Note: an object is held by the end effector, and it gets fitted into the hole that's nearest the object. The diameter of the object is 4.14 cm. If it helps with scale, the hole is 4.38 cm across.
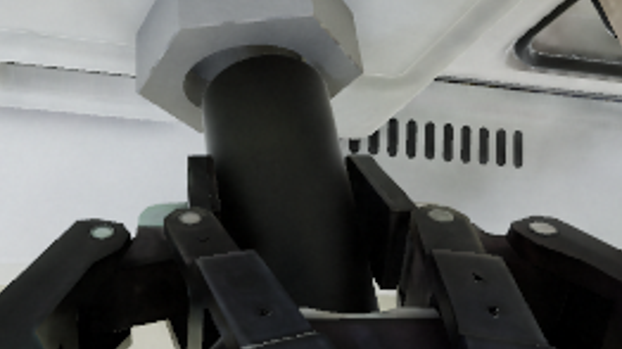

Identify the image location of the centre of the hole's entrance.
[247, 84]

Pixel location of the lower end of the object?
[263, 100]

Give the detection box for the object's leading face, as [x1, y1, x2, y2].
[202, 51, 326, 143]

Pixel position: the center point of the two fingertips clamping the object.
[275, 183]

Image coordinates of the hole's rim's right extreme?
[314, 76]

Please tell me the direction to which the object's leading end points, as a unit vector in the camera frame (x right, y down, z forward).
[-0.01, -0.75, 0.66]

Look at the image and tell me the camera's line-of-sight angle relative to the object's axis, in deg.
44

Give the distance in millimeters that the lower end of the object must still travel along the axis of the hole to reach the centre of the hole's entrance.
7.2 mm

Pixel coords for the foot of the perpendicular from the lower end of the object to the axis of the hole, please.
[249, 102]

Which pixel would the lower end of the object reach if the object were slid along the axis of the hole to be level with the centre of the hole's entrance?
[261, 82]

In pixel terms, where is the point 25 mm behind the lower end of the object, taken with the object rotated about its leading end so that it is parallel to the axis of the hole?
[270, 169]

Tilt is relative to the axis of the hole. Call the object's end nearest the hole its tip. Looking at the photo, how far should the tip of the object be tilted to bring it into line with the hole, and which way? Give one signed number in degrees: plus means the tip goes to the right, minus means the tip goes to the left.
2°

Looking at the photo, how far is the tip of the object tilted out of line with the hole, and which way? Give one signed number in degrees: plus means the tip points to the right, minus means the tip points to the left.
-2°

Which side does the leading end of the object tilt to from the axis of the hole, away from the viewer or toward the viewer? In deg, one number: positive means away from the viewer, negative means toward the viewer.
16
